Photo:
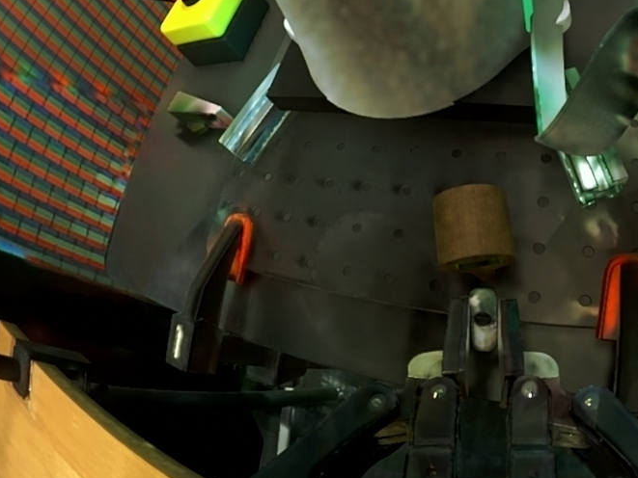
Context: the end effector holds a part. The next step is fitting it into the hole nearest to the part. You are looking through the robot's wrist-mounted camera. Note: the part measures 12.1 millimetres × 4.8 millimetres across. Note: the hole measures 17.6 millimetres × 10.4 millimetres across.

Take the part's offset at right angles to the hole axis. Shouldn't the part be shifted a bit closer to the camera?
Yes
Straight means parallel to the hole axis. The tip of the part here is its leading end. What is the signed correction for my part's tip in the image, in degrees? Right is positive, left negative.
-6°
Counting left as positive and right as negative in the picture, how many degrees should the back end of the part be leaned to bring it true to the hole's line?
-6°
